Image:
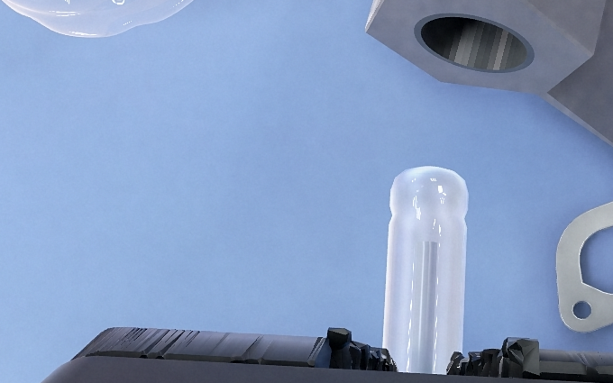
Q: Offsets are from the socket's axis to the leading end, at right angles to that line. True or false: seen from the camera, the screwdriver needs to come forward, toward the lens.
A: True
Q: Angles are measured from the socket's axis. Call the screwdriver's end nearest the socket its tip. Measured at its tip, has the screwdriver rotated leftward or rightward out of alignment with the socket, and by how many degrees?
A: Leftward, 12°
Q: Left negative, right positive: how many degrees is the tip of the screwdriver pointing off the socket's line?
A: -12°
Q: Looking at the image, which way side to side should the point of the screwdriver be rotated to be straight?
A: Right
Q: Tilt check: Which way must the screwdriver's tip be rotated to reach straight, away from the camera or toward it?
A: The tip must be rotated 6° away from the camera.
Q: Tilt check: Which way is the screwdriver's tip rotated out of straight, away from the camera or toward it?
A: The tip is rotated 6° toward the camera.
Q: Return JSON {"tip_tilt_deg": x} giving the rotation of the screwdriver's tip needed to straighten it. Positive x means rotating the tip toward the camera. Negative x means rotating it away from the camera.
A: {"tip_tilt_deg": -6}
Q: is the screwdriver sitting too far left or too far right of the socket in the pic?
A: too far left
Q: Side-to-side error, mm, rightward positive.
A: -1.6 mm
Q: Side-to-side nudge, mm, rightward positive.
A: 1.6 mm
